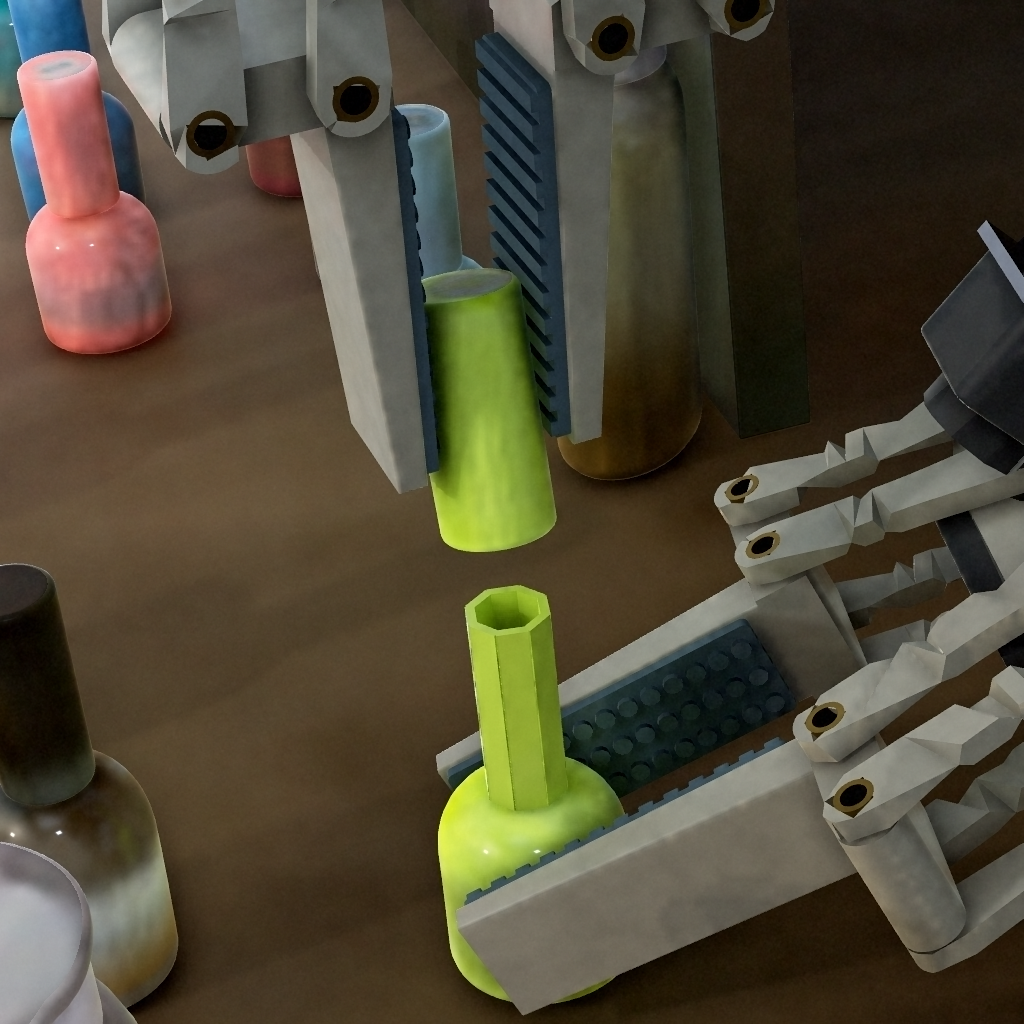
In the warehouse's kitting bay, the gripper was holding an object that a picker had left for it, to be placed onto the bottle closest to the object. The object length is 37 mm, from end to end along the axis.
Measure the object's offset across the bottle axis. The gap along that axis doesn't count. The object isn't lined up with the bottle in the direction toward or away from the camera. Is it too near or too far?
Too far
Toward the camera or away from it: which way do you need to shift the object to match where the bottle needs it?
Toward
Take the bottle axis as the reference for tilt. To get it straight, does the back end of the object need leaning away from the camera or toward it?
Toward the camera
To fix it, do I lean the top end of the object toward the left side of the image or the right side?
Right side
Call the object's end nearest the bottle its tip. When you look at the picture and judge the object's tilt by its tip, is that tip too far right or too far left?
The tip is too far right.
